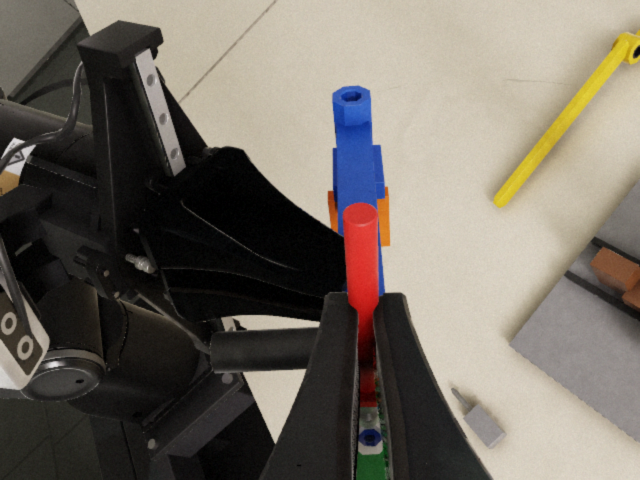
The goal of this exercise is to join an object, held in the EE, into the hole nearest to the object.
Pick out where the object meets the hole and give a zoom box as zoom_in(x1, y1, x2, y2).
zoom_in(320, 380, 420, 480)
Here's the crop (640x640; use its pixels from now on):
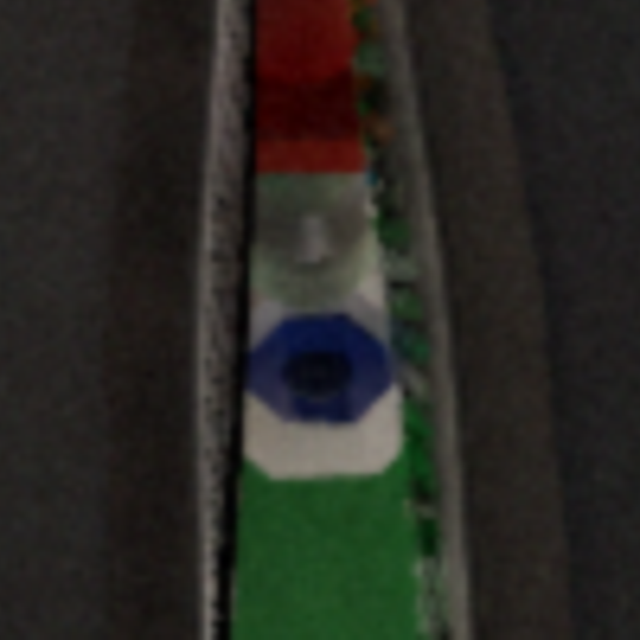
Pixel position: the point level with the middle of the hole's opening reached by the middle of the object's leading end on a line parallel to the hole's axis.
(309, 315)
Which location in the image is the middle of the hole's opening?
(318, 354)
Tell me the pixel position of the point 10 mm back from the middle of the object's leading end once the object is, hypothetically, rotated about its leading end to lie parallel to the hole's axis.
(299, 163)
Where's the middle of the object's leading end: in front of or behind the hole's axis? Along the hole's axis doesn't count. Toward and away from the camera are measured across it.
Behind
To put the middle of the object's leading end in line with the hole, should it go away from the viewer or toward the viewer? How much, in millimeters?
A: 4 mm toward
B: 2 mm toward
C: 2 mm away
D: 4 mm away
B
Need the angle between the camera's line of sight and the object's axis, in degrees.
28
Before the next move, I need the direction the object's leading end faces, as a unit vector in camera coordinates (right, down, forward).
[0.07, 0.71, 0.70]
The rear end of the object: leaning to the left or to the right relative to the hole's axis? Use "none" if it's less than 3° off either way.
none
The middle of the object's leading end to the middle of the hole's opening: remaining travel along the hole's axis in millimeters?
3 mm
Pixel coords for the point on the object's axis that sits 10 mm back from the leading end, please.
(302, 161)
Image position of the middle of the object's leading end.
(307, 281)
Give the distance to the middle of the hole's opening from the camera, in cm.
17.3 cm
